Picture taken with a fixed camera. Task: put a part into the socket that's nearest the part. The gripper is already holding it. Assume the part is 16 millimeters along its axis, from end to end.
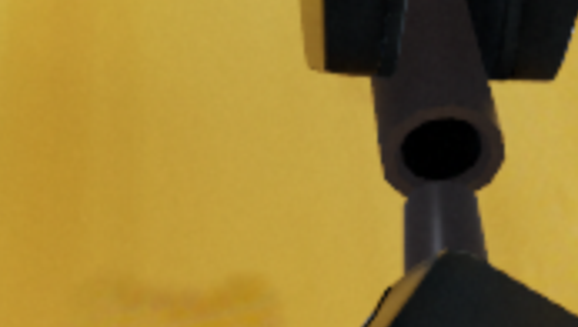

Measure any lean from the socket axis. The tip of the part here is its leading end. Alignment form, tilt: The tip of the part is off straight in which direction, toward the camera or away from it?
The tip is off straight by 8° toward the camera.
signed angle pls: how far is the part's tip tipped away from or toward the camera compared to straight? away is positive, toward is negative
-8°
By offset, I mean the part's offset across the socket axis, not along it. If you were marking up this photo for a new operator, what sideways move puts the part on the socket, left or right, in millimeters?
Right, 1 mm
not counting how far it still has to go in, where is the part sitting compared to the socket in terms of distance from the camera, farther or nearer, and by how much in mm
nearer, 3 mm
